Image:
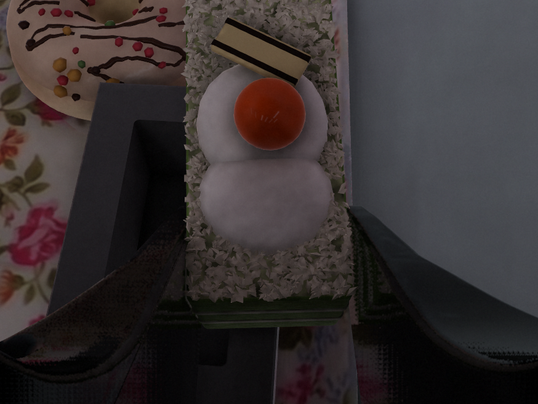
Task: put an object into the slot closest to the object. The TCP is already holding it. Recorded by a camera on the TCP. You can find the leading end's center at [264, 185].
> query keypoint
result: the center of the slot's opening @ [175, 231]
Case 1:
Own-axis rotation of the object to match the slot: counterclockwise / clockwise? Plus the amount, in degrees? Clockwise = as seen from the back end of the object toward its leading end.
clockwise, 6°
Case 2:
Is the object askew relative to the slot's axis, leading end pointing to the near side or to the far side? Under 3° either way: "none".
far side
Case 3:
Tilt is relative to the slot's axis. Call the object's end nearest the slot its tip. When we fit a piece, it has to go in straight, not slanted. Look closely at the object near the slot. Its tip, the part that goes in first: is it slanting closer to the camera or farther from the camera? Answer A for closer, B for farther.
B
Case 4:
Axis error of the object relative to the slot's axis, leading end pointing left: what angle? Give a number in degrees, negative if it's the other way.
-1
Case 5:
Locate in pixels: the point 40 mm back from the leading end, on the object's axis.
[264, 110]
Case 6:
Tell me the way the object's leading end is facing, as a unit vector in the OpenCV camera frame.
[-0.01, 0.31, 0.95]
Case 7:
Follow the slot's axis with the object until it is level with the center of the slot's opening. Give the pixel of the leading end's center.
[265, 228]
